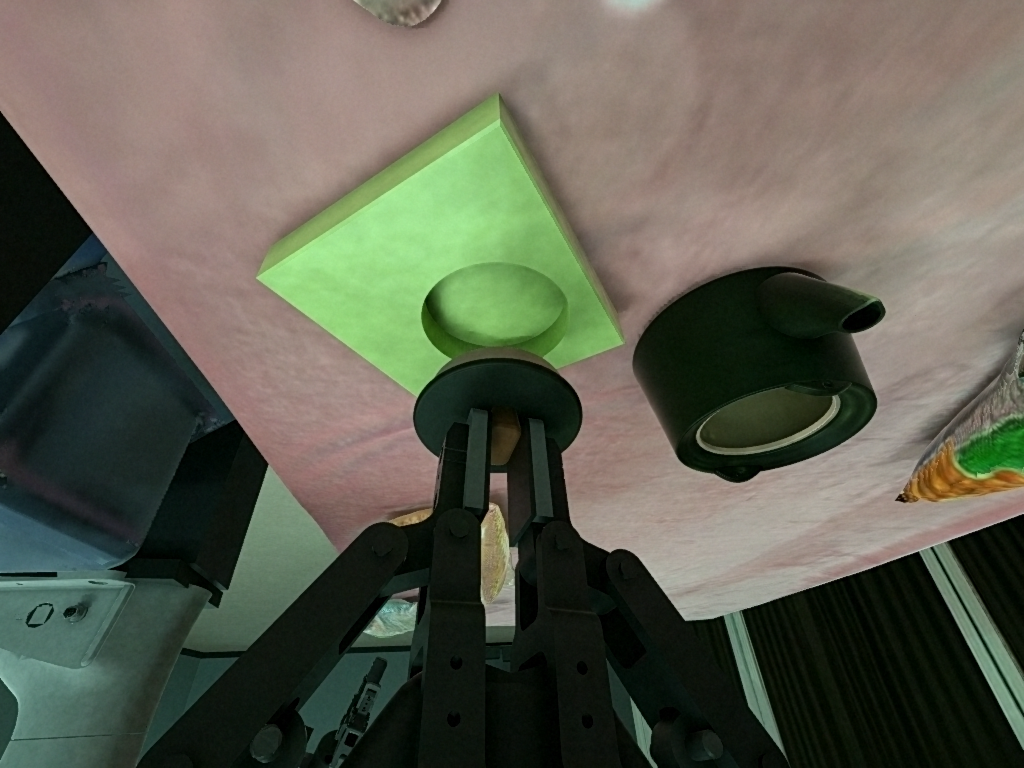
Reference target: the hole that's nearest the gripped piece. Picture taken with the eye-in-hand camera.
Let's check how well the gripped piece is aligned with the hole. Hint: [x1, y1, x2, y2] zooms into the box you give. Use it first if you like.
[330, 190, 660, 520]
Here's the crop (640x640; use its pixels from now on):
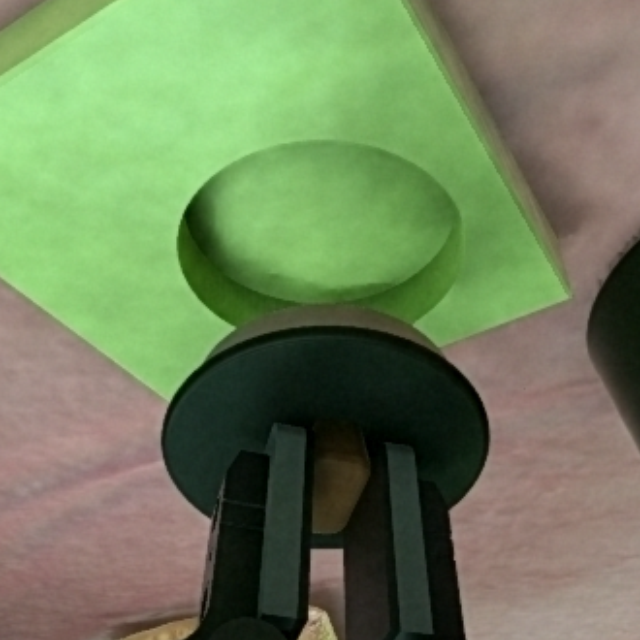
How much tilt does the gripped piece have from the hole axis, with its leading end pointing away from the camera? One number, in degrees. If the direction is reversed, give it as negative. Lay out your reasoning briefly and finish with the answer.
Leading end at (325, 403)
20 mm back along its center line: (327, 483)
If it were straight, that would be at (328, 493)
The difference has a component of 8.6 px toward the camera
At about 2.73 px/mm, that's 8.6 / 2.73 = 3.2 mm
Its tail end leans asin(3.2 / 20) = 9° that way, so its leading end points away from the camera
So: 9
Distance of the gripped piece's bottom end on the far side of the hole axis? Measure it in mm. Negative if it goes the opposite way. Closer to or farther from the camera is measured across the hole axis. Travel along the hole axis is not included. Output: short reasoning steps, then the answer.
Leading end at (325, 403), hole at (322, 257)
Gap along the axis ≈ 35.1 mm
Pushed straight in, it lands at (322, 273)
Its miss has a component of 15.7 px away from the camera
Scale that way ≈ 3.22 px/mm
Offset = 15.7 / 3.22 = 4.9 mm
So: 4.9
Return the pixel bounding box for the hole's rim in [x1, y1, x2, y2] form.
[178, 139, 464, 347]
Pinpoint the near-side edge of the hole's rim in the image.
(319, 139)
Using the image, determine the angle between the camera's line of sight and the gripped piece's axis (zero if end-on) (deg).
46
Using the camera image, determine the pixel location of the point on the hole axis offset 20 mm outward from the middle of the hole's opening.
(324, 328)
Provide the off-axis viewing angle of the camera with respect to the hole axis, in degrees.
45
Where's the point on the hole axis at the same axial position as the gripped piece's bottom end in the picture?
(325, 388)
